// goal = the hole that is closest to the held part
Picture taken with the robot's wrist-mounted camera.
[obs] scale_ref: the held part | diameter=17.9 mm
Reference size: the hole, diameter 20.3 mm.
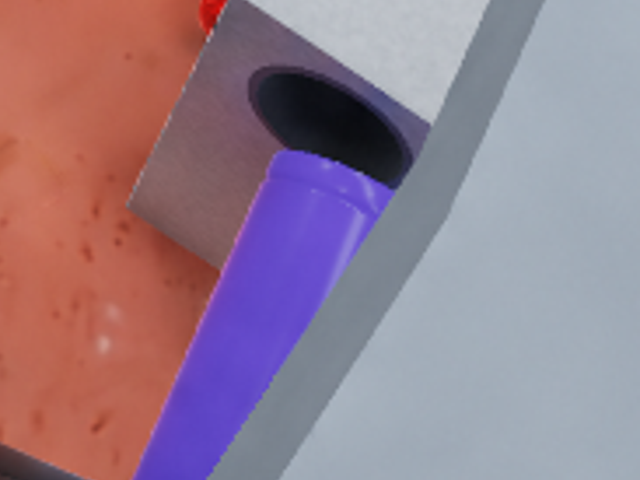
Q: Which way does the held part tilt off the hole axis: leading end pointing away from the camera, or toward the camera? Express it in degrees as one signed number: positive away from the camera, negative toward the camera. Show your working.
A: If it were straight, the held part would be seen about 65° from end-on
It's seen about 77° from end-on
Its tail end leans 77 - 65 = 12° away from the camera, so its leading end points toward the camera
Final answer: -12

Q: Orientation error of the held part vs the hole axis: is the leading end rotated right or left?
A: Left

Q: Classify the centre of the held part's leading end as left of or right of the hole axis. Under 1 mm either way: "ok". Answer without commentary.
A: Right

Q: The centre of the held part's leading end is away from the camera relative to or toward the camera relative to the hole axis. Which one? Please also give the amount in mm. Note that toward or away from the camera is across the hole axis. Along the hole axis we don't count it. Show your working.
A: Leading end at [343, 177], hole at [329, 129]
Gap along the axis ≈ 2.7 mm
Pushed straight in, it lands at [353, 160]
Its miss has a component of 13.7 px away from the camera
Scale that way ≈ 3.64 px/mm
Offset = 13.7 / 3.64 = 3.8 mm
Final answer: Away, 3.8 mm

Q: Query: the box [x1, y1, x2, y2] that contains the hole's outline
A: [256, 72, 403, 182]

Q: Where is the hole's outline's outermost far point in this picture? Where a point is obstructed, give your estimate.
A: [311, 160]

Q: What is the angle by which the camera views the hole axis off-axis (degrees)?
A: 63°

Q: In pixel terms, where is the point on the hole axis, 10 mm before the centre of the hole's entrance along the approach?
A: [288, 194]

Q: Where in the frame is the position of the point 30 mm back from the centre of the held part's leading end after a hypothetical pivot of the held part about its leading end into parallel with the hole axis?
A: [219, 381]
